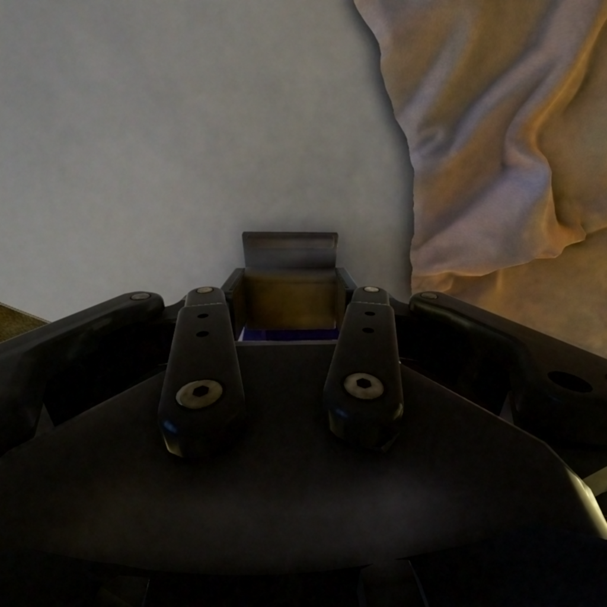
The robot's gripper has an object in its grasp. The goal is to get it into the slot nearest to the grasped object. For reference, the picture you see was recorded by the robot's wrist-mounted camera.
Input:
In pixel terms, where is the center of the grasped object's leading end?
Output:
[290, 318]

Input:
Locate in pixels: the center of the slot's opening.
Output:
[304, 325]

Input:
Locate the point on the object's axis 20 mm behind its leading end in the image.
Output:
[290, 284]

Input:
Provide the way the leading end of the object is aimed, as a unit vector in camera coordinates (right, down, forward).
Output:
[-0.03, 0.81, 0.58]

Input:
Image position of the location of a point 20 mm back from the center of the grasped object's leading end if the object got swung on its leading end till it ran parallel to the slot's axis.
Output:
[290, 287]

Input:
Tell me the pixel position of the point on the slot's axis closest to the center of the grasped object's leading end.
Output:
[305, 320]

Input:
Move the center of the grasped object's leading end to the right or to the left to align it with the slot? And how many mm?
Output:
7.2 mm right

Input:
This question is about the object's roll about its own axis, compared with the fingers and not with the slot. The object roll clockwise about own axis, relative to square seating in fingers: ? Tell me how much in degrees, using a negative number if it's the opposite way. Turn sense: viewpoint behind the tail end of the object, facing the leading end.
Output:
-1.0

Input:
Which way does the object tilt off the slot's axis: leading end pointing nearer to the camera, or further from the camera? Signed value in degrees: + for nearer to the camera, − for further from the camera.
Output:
5.4

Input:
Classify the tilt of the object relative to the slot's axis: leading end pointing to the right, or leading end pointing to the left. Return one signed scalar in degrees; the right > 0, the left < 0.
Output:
-0.5

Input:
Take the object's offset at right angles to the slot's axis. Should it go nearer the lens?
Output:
Yes
